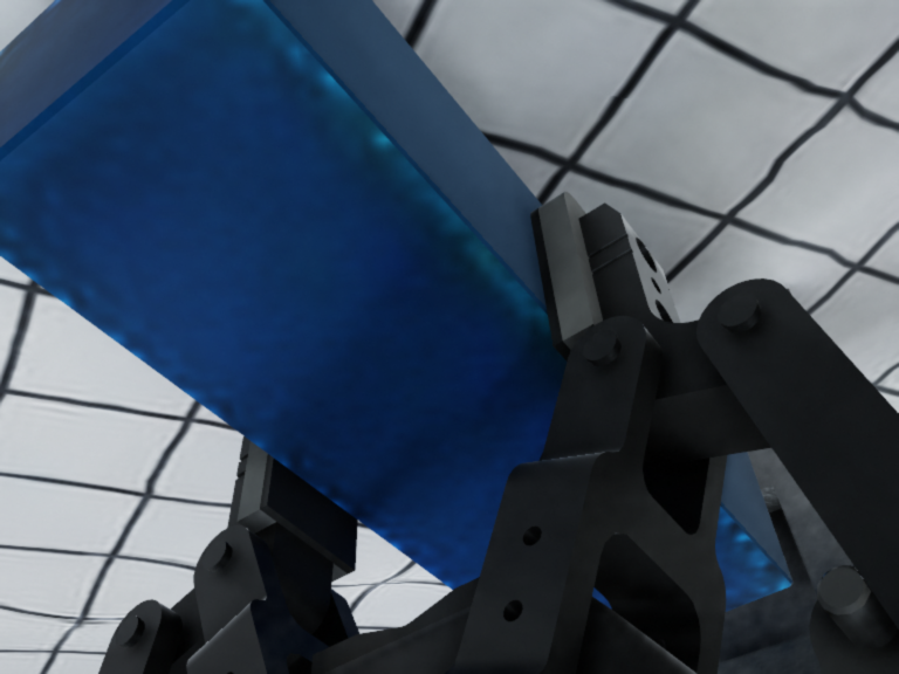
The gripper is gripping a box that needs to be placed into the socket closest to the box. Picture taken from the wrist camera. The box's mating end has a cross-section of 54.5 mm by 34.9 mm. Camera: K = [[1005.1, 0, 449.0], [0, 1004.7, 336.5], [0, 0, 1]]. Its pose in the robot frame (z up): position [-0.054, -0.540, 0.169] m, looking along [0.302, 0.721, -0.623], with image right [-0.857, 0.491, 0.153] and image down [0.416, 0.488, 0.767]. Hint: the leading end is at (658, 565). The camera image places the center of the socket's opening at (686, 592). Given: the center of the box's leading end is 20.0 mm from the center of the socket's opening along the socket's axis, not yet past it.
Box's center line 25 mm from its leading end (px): (601, 512)
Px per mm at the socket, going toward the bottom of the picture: 4.1
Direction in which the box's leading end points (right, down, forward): [0.59, 0.57, 0.57]
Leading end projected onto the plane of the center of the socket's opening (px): (687, 592)
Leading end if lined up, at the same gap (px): (657, 565)
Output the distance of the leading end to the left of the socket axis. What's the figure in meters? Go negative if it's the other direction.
-0.0002
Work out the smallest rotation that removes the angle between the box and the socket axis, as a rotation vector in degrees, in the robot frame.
[-10, 0, -6]
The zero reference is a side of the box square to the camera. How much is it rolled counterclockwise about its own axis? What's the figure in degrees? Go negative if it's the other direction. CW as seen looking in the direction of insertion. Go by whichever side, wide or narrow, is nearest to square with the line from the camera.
-29
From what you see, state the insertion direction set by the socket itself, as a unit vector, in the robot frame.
[0.00, 1.00, 0.00]
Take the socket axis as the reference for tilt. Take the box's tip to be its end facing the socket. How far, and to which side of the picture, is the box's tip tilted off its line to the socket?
7° to the right
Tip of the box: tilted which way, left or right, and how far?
7° to the right
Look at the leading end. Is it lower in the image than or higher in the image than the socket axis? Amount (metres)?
0.0001 m lower
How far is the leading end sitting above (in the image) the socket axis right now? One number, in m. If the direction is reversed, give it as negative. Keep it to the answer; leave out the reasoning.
-0.0001
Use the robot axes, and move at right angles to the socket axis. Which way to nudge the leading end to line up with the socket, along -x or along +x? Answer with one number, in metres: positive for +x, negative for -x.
0.0002
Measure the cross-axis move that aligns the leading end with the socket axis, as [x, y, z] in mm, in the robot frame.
[0.2, 0.0, -0.1]
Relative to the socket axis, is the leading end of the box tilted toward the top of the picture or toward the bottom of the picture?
Down
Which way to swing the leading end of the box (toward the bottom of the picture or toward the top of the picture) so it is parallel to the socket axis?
Up
